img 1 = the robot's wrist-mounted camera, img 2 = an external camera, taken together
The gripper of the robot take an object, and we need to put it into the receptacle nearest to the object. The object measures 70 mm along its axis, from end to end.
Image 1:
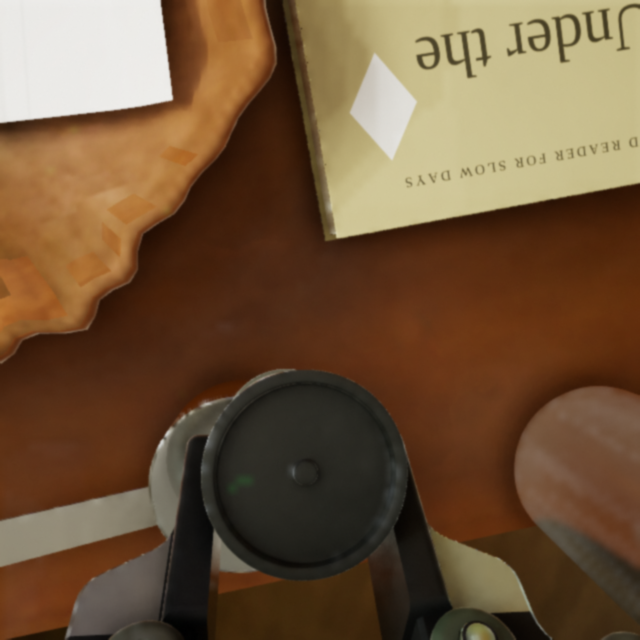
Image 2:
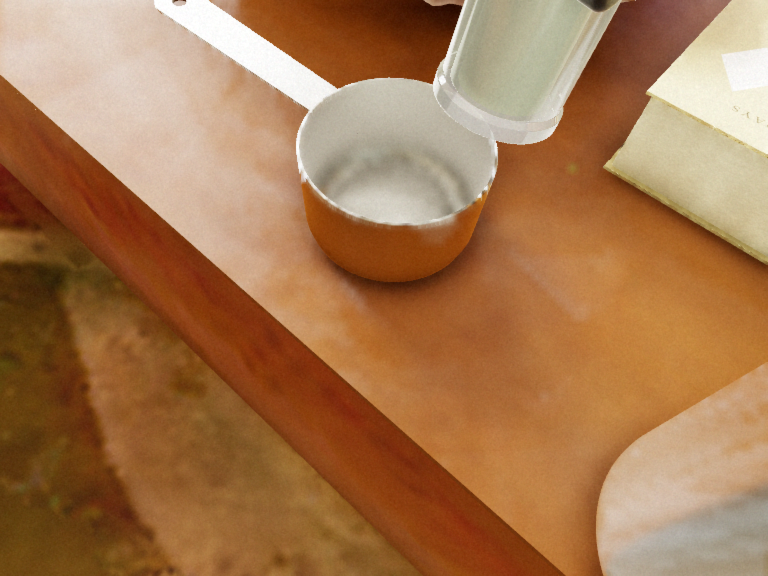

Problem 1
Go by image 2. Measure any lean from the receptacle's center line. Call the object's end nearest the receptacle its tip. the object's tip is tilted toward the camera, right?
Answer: yes
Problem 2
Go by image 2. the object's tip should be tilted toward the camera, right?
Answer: no
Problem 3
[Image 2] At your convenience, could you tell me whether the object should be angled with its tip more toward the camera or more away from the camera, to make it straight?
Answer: Away
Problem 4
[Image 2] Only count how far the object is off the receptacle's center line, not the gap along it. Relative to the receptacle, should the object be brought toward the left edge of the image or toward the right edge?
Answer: It should be brought toward the left edge.
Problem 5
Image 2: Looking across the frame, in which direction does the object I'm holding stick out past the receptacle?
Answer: To the right.
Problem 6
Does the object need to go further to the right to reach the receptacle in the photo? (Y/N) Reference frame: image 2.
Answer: N
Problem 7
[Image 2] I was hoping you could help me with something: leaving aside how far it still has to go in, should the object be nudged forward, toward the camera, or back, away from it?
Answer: forward
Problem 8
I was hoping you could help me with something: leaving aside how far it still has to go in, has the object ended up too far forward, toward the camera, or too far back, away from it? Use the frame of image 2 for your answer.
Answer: back
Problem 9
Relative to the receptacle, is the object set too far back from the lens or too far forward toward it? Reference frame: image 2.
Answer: Too far back from the lens, 8 mm.
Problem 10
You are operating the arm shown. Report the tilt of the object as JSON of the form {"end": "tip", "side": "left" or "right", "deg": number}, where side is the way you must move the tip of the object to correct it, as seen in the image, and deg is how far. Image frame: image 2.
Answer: {"end": "tip", "side": "right", "deg": 7.8}
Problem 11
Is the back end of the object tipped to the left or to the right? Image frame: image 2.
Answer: right
